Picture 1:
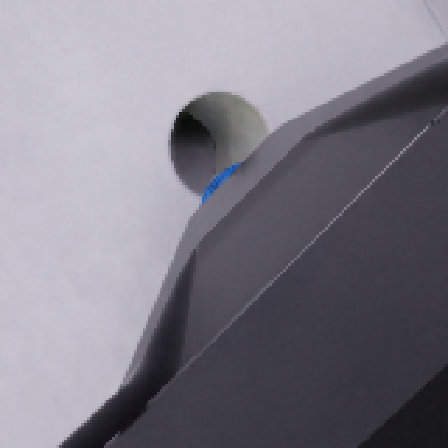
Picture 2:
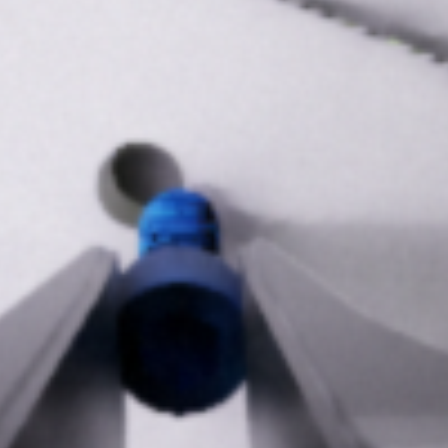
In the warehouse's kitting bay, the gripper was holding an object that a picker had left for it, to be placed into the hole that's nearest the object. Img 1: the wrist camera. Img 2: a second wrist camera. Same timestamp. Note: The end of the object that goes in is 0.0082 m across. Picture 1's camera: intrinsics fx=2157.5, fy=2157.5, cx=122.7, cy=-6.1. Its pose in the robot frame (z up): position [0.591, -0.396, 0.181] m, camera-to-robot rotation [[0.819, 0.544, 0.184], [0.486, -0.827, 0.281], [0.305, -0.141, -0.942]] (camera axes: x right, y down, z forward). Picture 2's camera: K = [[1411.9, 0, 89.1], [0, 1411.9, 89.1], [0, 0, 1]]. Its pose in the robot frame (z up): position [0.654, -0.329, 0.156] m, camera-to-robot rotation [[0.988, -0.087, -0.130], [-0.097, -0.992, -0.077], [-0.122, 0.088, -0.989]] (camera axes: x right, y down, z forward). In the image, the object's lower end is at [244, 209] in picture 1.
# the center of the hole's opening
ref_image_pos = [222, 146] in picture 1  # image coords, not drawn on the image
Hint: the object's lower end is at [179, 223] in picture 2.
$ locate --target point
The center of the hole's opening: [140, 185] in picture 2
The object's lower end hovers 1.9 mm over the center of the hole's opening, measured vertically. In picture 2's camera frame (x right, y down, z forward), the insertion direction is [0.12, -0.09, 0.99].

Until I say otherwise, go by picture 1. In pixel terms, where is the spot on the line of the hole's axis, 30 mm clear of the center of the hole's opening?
[367, 115]
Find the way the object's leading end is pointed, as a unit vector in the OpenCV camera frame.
[-0.23, -0.05, 0.97]
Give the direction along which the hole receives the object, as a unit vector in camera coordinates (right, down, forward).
[-0.30, 0.14, 0.94]
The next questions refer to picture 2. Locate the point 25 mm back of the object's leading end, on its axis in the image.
[178, 332]
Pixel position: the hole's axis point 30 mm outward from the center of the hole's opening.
[110, 241]
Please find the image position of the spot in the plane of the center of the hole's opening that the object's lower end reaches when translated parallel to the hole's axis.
[180, 220]
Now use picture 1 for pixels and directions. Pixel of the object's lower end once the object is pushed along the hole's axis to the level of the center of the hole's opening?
[236, 210]
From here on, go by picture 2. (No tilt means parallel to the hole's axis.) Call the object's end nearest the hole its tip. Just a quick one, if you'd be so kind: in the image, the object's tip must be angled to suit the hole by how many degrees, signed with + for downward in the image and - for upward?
+11.6°
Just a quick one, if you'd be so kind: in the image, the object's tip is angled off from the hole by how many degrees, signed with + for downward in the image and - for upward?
-11.6°
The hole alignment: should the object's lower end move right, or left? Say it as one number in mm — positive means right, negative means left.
-4.2
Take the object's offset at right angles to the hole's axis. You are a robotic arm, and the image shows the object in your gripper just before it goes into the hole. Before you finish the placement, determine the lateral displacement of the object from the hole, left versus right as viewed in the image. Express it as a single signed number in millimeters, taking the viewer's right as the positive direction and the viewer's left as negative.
+4.2 mm
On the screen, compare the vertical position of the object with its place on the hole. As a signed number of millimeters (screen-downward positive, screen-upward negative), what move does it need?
-3.6 mm
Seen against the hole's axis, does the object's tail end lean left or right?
right
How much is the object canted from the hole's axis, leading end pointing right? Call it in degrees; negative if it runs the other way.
-3.3
